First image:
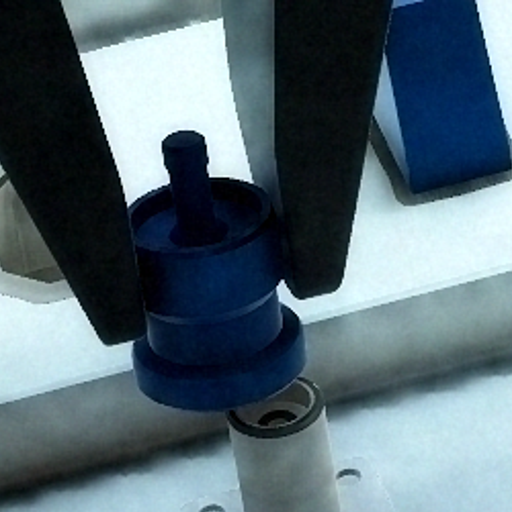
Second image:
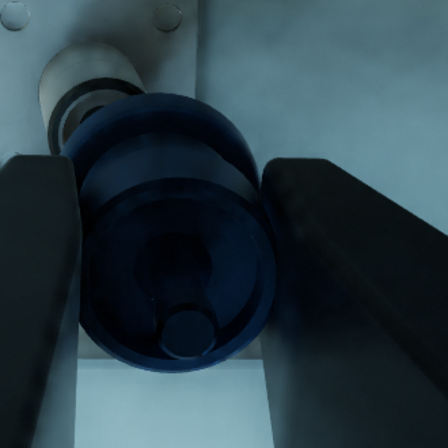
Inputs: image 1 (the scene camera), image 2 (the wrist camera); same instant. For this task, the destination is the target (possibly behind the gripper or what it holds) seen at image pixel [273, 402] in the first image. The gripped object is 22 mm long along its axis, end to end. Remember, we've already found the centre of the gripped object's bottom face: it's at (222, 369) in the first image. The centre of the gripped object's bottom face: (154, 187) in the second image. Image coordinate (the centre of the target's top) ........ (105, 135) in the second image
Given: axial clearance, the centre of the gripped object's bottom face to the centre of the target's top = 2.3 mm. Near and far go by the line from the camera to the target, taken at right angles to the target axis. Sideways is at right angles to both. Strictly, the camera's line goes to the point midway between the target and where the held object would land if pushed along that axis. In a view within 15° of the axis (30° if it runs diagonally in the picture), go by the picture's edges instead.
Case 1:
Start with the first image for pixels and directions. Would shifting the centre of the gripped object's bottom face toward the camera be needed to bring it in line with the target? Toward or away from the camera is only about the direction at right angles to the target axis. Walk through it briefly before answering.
The first image: leading end at (222, 369), target at (273, 402)
The second image: leading end at (154, 187), target at (105, 135)
Let g be the gap along the axis, d the offset away from the first image's camera, and s the offset to the right in the first image
s ≈ -3.8 mm
In the first image it looks 3.5 mm out along the axis: 0.79 g + 0.61 d = 3.5
In the second image it looks 4.7 mm out along the axis: 0.25 g + 0.85 d - 0.47 s = 4.7
Solving: g = 2.3 mm, d = 2.7 mm
Final answer: yes
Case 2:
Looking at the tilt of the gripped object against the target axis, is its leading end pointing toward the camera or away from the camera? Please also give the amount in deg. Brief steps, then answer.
If it were straight, the gripped object would be seen about 53° from end-on
It's seen about 60° from end-on
Its rear end leans 60 - 53 = 7° away from the camera, so its leading end points toward the camera
Final answer: 7 degrees toward
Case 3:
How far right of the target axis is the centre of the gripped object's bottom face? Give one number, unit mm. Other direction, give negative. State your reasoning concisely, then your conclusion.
Leading end at (222, 369), target at (273, 402)
Gap along the axis ≈ 2.3 mm
Pushed straight on, it lands at (226, 390)
Its miss has a component of 45.0 px left
Scale that way ≈ 11.8 px/mm
Offset = 45.0 / 11.8 = 3.8 mm
Final answer: -3.8
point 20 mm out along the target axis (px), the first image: (241, 213)
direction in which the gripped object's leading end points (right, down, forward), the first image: [0.11, 0.81, 0.57]
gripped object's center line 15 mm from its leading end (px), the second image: (175, 278)
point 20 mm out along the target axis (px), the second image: (134, 213)
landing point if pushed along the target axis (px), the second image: (150, 179)
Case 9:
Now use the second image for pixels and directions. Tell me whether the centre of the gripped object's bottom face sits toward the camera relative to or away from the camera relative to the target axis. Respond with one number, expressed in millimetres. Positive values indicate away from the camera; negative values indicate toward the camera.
4.3
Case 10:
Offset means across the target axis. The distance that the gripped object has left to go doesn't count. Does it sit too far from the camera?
Yes.
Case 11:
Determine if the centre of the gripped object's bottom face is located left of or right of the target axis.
right
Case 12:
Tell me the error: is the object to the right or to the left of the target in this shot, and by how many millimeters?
To the right, 1.9 millimeters
